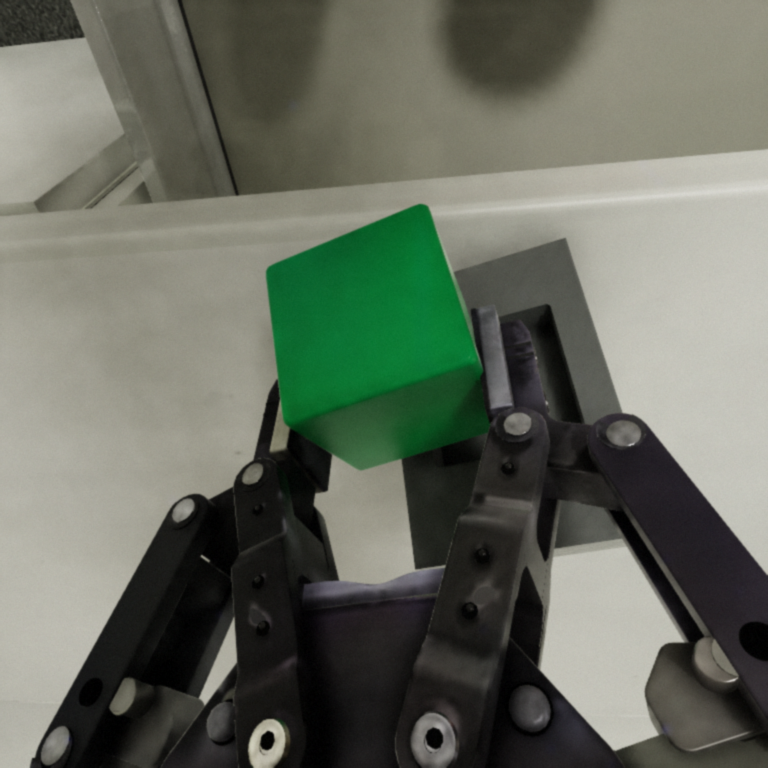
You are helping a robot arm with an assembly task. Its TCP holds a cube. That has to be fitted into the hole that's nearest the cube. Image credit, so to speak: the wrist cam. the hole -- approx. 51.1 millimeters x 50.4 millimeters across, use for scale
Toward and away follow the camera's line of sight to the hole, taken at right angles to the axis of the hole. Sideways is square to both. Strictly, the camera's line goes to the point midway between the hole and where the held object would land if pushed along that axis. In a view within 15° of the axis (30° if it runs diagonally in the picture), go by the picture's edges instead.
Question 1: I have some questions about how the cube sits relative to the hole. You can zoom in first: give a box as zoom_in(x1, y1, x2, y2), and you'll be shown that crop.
zoom_in(180, 180, 650, 650)
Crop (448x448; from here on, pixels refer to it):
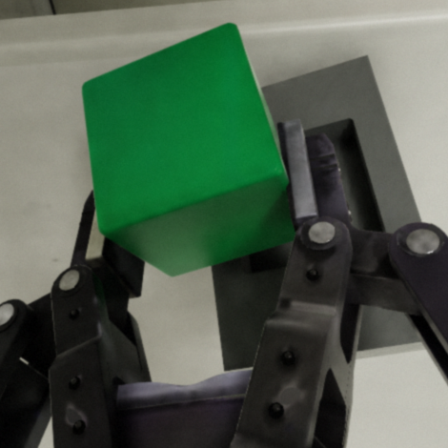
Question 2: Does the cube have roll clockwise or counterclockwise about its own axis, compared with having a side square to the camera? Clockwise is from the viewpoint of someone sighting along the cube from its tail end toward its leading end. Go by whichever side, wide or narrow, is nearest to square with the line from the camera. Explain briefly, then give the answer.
Across its leading end, its midline runs from (158, 214) to (289, 170)
Square to the camera, that would run from (165, 234) to (278, 150)
So it's rolled about 20° clockwise
So: Clockwise
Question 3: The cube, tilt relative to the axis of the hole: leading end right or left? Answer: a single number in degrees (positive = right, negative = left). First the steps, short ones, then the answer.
Leading end at (221, 193)
30 mm back along its center line: (193, 154)
If it were straight, that would be at (191, 154)
The difference has a component of 1.6 px right
At about 3.37 px/mm, that's 1.6 / 3.37 = 0.5 mm
Its tail end leans asin(0.5 / 30) = 1° that way, so its leading end points left
So: -1
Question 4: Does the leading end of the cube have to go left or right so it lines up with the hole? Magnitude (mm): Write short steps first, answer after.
Leading end at (221, 193), hole at (299, 194)
Gap along the axis ≈ 17.2 mm
Pushed straight in, it lands at (235, 210)
Its miss has a component of 62.5 px left
Scale that way ≈ 2.71 px/mm
Offset = 62.5 / 2.71 = 23.1 mm
So: Right, 23.1 mm
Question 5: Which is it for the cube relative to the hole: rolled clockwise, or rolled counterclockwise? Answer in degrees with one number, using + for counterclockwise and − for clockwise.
5
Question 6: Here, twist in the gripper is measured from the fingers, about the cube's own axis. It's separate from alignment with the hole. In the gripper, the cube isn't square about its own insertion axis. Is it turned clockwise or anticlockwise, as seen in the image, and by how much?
anticlockwise, 7°
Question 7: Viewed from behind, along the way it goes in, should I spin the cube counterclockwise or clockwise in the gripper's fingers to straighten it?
clockwise
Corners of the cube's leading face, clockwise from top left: (147, 156), (270, 111), (311, 236), (169, 280)
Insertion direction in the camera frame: [0.35, 0.37, 0.86]
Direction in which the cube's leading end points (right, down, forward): [0.33, 0.38, 0.87]
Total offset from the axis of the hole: 24.3 mm
